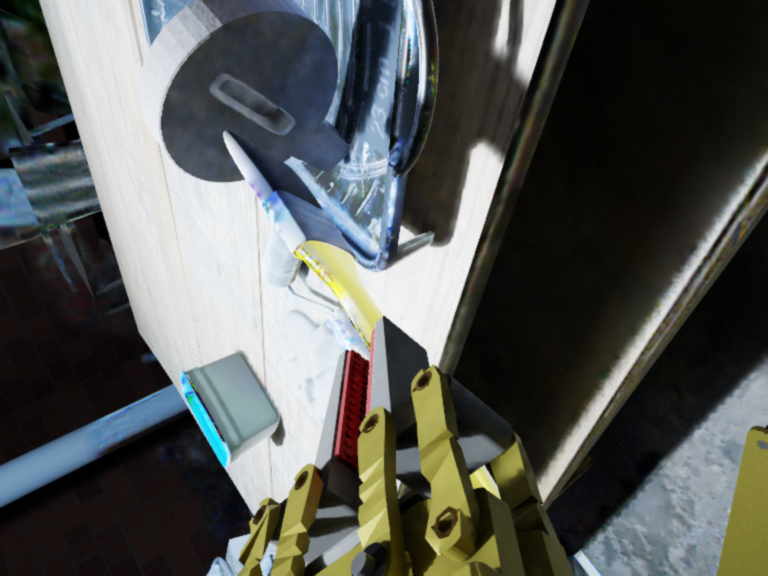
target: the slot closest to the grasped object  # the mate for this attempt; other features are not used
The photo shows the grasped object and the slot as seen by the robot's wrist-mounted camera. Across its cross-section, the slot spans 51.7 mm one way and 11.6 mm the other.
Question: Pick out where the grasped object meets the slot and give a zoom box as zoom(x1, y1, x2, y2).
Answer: zoom(50, 10, 460, 420)
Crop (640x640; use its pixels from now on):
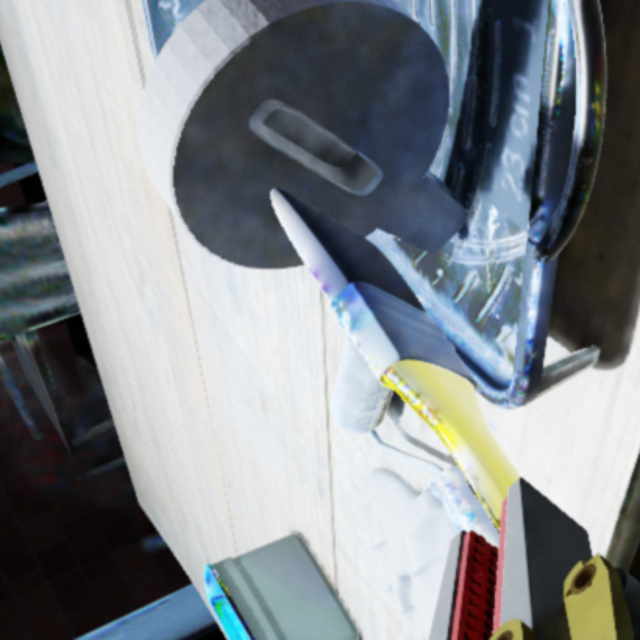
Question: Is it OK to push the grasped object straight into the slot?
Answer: Not yet. Swing the grasped object's rear end 4° to the right, pivoting on its leading end. Move the grasped object 12.6 mm to the right and 6.7 mm nearer to the camera. Then push it straight in.
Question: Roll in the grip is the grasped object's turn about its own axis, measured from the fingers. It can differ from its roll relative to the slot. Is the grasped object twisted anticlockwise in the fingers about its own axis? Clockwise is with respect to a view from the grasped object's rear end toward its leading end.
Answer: no
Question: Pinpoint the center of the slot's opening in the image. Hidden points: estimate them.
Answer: [322, 152]
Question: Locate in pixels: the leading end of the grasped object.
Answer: [323, 220]
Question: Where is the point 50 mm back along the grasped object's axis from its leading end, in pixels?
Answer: [402, 338]
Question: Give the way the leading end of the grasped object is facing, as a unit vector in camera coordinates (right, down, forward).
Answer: [-0.53, -0.77, 0.35]
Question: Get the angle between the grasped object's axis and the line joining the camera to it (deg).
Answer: 51°
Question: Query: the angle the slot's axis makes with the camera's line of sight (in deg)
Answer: 48°
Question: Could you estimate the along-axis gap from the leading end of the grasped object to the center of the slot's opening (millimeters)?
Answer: 14.8 mm
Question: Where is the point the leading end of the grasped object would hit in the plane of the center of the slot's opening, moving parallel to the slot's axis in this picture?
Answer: [300, 189]
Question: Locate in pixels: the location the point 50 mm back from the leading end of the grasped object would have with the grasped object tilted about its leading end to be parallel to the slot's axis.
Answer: [411, 332]
